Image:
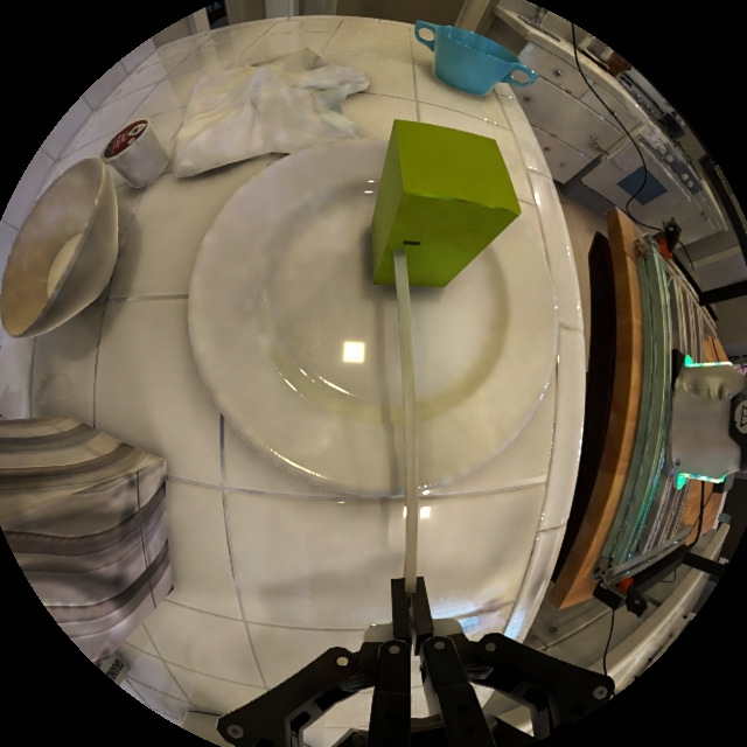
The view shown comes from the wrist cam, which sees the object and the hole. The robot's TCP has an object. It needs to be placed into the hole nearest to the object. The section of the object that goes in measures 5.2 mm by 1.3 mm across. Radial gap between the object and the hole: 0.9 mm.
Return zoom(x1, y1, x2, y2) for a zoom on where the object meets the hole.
zoom(350, 210, 470, 330)
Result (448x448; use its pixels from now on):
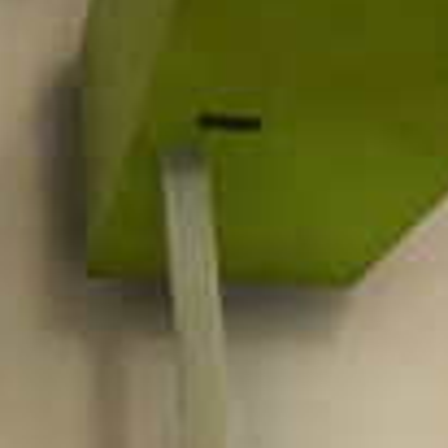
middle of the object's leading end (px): (182, 151)
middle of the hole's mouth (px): (229, 123)
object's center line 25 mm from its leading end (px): (198, 370)
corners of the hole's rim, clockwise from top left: (200, 114), (265, 118), (257, 132), (194, 127)
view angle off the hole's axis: 60°
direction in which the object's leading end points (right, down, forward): [-0.04, -1.00, 0.04]
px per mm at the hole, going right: 9.5
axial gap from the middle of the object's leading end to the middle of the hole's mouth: 1.3 mm
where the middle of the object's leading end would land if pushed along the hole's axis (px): (182, 141)
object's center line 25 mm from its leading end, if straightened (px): (196, 369)
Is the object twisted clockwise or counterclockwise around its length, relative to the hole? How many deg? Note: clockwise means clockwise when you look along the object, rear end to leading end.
Hard to tell from this view: probably between 8° counterclockwise and 50° counterclockwise. A closer look or another angle would help.
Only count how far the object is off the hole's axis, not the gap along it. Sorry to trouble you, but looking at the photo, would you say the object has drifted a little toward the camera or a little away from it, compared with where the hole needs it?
away
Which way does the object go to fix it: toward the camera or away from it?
Toward the camera, 3.4 mm.
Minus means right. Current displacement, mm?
5.2 mm
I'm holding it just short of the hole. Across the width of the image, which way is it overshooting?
To the left.
